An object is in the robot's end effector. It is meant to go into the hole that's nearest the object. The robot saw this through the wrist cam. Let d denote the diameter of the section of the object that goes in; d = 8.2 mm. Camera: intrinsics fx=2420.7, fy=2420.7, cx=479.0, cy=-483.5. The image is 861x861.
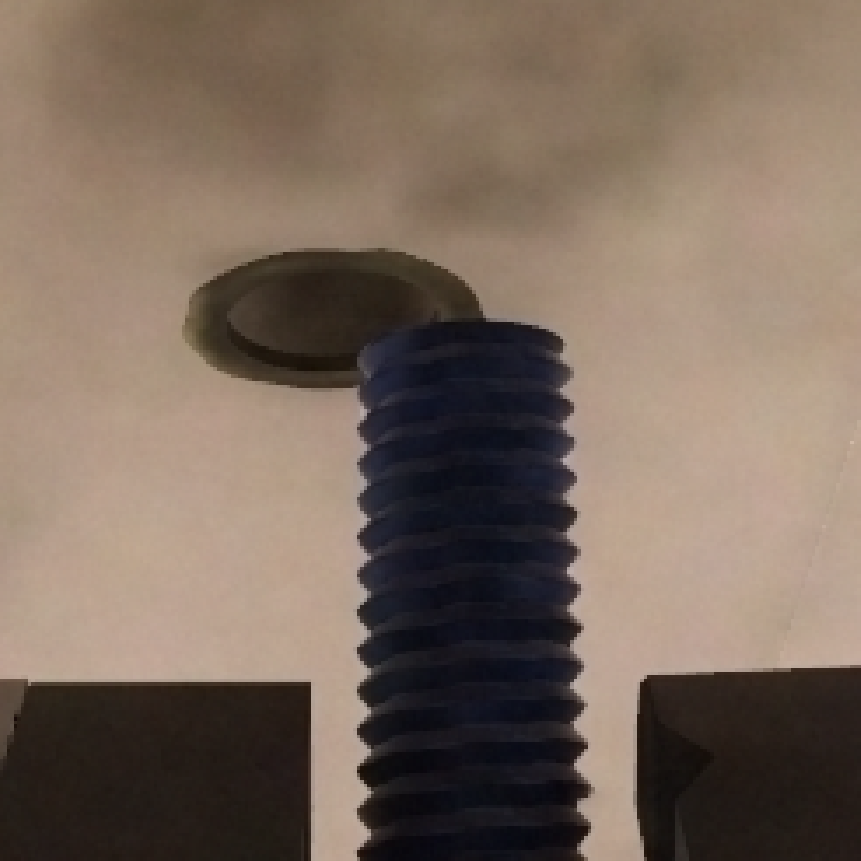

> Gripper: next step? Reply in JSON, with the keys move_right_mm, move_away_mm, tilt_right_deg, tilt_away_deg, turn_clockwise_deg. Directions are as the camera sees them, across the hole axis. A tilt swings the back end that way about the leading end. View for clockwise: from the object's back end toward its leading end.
{"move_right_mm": -5.2, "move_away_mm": 7.3, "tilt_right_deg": 2, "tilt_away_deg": -11, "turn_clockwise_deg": 0}
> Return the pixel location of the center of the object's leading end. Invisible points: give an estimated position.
(465, 349)
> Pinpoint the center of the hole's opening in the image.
(333, 322)
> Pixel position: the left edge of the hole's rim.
(225, 328)
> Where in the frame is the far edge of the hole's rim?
(337, 371)
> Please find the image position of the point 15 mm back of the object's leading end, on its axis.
(476, 787)
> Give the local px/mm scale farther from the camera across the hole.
11.3
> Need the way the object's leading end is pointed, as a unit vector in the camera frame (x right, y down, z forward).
[-0.03, -0.83, 0.56]
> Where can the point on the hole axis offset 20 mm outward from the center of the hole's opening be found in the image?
(346, 842)
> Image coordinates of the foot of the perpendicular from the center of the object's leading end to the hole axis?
(336, 441)
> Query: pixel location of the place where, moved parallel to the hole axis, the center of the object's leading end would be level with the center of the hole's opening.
(457, 228)
